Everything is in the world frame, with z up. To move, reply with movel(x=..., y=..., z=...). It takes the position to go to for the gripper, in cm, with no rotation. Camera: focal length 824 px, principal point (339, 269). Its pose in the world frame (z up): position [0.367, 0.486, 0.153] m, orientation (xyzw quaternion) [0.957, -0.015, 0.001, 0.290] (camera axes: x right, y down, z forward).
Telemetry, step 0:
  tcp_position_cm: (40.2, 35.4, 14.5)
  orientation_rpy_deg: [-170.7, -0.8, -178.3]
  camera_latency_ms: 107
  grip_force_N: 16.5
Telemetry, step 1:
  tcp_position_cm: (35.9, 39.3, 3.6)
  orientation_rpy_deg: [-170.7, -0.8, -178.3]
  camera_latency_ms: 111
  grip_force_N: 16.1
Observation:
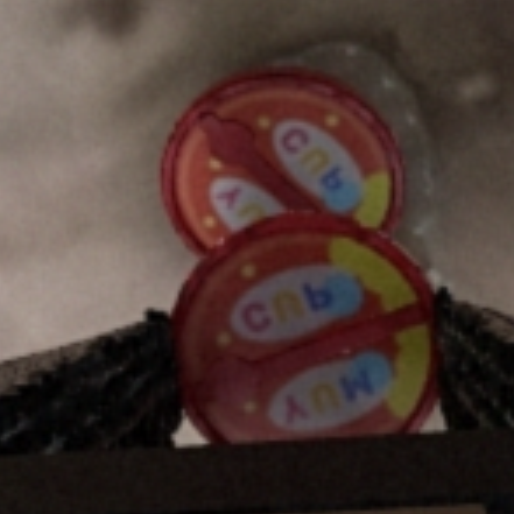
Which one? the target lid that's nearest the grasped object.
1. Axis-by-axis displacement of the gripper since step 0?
(-4.3, 3.9, -10.9)
